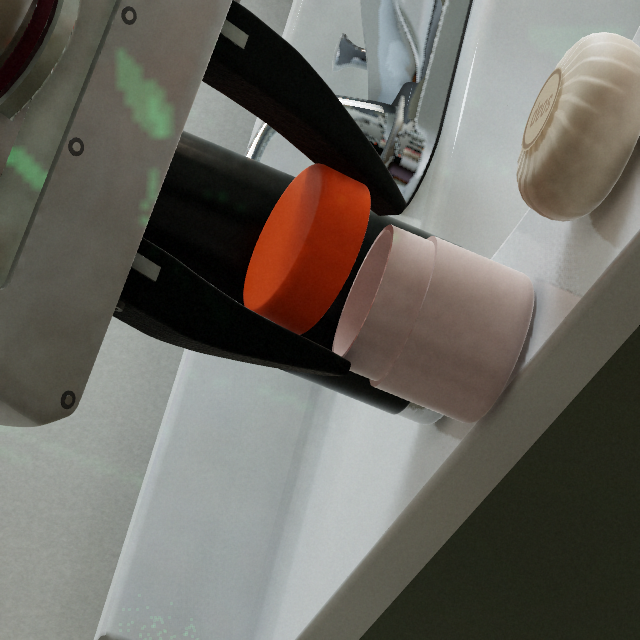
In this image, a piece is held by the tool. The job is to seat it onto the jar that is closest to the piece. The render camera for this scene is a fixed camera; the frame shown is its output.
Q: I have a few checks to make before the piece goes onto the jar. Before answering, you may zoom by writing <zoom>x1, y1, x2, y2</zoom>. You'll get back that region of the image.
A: <zoom>170, 100, 490, 420</zoom>
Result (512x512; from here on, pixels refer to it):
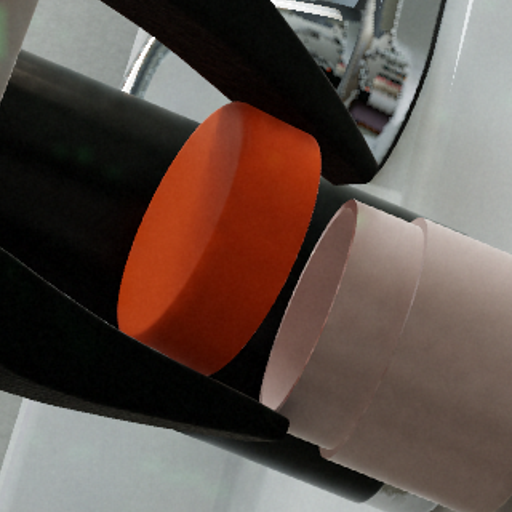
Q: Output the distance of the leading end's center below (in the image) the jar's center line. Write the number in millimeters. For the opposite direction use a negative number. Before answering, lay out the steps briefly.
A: Leading end at (253, 255), jar at (307, 311)
Gap along the axis ≈ 16.1 mm
Pushed straight on, it lands at (324, 284)
Its miss has a component of 31.0 px up in the image
Scale that way ≈ 4.81 px/mm
Offset = 31.0 / 4.81 = 6.4 mm
So: -6.4
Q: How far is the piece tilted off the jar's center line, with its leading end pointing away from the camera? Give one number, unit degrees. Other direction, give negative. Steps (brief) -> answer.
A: If it were straight, the piece would be seen about 81° from end-on
It's seen about 73° from end-on
Its tail end leans 81 - 73 = 8° towards the camera, so its leading end points away from the camera
So: +8
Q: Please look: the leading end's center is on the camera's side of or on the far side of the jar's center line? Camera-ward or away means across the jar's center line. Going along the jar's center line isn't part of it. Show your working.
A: Leading end at (253, 255), jar at (307, 311)
Gap along the axis ≈ 16.1 mm
Pushed straight on, it lands at (324, 284)
Its miss has a component of 5.8 px towards the camera
Scale that way ≈ 0.84 px/mm
Offset = 5.8 / 0.84 = 6.9 mm
So: camera's side
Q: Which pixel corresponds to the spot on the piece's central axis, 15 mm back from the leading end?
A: (190, 225)
